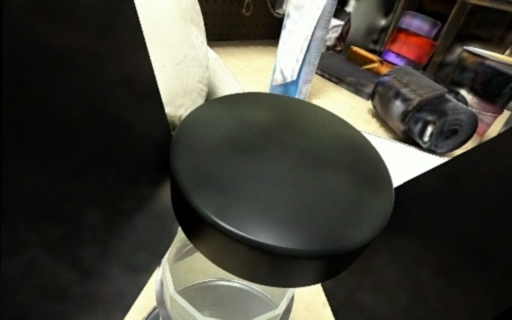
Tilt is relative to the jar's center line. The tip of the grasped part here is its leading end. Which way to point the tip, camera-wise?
Toward the camera.
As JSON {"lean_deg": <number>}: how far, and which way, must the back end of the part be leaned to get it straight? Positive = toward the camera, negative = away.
{"lean_deg": -7.8}
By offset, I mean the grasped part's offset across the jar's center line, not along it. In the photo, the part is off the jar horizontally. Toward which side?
The right side
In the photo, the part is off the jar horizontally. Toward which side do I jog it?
The left side
